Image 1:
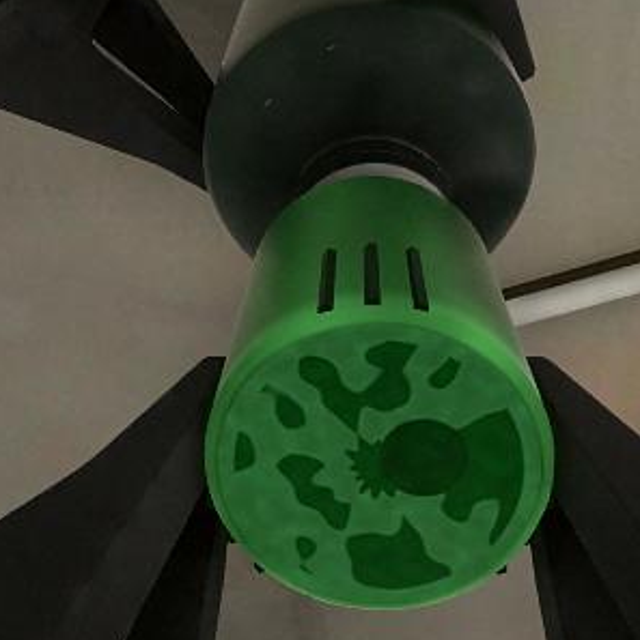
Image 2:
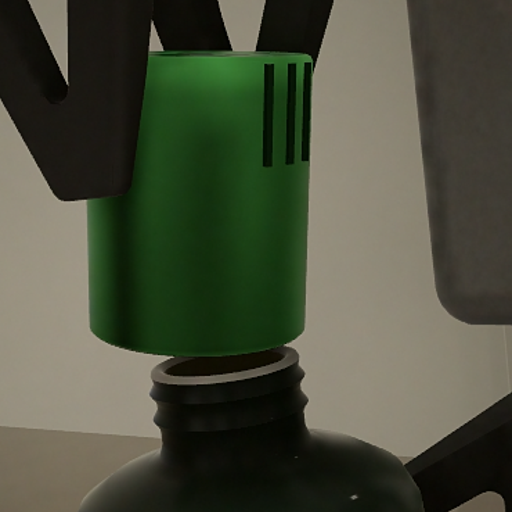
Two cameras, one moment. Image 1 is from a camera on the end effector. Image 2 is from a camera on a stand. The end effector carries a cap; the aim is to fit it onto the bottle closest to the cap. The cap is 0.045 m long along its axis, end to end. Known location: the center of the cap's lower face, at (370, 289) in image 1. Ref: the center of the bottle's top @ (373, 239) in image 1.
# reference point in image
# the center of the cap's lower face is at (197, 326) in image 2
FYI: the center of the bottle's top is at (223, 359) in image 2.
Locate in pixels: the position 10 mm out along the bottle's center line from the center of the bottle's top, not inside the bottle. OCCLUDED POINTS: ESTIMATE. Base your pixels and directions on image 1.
(375, 274)
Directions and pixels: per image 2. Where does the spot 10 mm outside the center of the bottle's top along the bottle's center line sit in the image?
(215, 300)
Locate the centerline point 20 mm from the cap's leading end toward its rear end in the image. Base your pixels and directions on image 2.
(197, 209)
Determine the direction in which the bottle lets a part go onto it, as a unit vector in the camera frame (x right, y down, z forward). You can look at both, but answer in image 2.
[0.13, 0.98, 0.16]
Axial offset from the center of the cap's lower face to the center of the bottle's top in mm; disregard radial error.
5.4 mm
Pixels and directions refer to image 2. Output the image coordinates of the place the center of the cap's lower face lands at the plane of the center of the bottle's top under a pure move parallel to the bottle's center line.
(201, 357)
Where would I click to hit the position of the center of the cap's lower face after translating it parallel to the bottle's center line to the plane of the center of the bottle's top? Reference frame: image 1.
(369, 269)
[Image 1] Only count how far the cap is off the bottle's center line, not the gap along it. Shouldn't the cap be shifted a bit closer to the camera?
Yes
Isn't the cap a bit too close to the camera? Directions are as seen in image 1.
No
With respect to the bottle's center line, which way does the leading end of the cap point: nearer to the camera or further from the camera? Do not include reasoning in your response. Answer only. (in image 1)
further
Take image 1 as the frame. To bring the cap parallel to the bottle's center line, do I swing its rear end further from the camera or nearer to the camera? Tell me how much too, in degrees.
10° further
